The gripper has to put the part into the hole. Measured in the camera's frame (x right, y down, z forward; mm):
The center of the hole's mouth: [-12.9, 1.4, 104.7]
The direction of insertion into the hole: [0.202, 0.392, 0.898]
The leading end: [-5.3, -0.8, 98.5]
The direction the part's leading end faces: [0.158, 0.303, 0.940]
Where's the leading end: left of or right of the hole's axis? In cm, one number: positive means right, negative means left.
0.87

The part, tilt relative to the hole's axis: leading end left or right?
Left

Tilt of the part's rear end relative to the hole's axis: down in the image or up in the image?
Down
